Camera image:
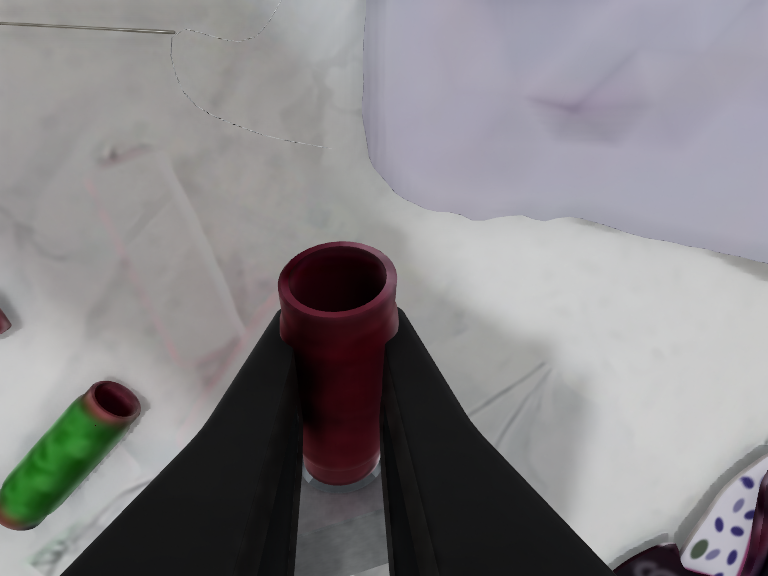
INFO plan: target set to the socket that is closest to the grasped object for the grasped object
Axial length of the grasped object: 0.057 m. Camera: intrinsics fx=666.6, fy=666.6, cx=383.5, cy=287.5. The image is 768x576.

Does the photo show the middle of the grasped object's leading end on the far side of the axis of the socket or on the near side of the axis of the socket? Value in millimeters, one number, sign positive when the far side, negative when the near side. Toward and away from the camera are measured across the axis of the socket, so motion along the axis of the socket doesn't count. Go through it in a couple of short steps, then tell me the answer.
Leading end at [342, 454], socket at [342, 459]
Gap along the axis ≈ 6.2 mm
Pushed straight in, it lands at [342, 468]
Its miss has a component of 9.5 px to the near side
Scale that way ≈ 4.58 px/mm
Offset = 9.5 / 4.58 = 2.1 mm
=> -2.1
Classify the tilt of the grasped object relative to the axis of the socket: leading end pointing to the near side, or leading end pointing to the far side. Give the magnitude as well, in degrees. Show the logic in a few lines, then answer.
If it were straight, the grasped object would be seen about 27° from end-on
It's seen about 22° from end-on
Its tail end leans 27 - 22 = 5° to the near side, so its leading end points to the far side
=> 5 degrees to the far side
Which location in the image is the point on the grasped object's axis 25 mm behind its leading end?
[340, 395]
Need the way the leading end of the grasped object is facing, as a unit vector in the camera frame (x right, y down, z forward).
[-0.04, 0.59, 0.81]
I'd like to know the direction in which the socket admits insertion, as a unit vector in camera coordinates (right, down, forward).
[-0.05, 0.65, 0.76]
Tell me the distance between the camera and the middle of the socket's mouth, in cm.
14.1 cm
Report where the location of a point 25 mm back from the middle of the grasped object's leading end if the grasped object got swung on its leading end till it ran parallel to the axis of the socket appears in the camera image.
[342, 385]
